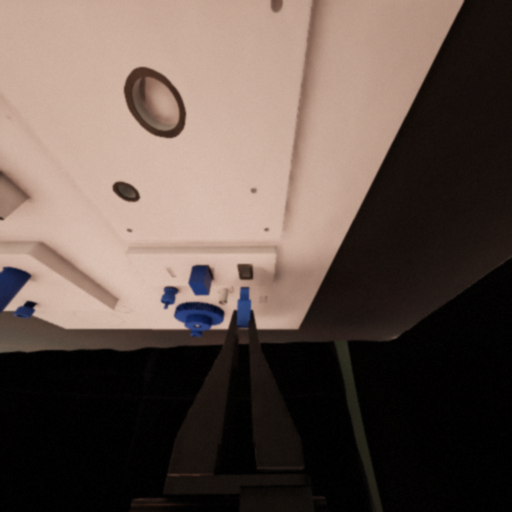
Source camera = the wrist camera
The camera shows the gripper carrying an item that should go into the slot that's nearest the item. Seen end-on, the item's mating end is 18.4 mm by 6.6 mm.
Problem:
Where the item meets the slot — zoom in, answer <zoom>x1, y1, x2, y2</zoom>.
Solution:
<zoom>200, 230, 320, 350</zoom>
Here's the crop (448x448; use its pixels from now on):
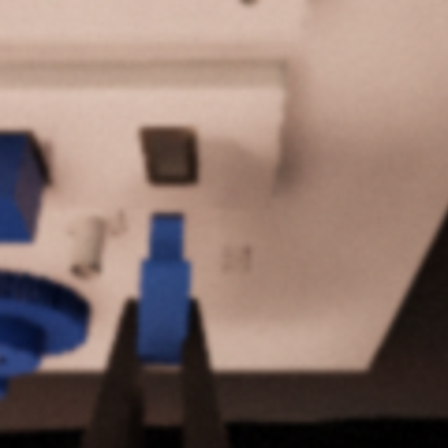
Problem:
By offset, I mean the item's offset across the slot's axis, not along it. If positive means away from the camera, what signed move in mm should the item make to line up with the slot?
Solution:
+6 mm
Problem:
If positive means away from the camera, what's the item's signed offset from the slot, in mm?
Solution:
-6 mm
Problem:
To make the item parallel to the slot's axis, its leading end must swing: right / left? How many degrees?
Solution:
Right, 0.5 degrees
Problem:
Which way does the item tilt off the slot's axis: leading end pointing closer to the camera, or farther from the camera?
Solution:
Closer
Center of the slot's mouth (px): (170, 157)
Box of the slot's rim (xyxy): [151, 133, 188, 180]
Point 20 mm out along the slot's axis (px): (167, 237)
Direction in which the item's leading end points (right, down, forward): [0.01, -0.87, 0.49]
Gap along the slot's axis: 21 mm
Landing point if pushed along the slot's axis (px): (169, 143)
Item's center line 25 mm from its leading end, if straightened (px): (160, 350)
